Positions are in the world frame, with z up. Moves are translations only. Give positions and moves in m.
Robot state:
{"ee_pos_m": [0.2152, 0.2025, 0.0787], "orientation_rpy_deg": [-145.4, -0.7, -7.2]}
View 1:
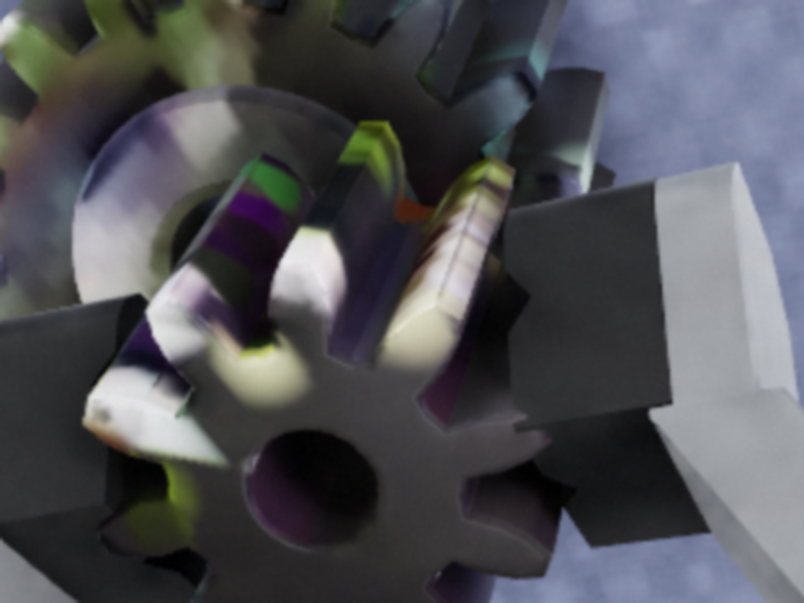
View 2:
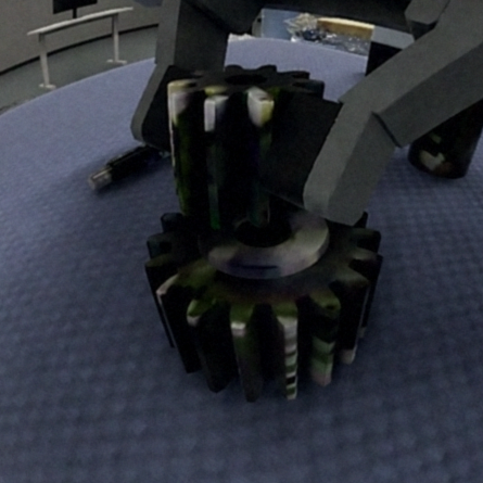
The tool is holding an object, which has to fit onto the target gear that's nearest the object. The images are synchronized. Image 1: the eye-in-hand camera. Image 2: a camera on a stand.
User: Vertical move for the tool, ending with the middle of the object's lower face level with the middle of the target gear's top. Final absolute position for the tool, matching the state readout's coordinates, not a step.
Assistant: [0.2152, 0.2025, 0.0762]
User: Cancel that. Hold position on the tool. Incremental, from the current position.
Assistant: [0.0000, 0.0000, 0.0000]
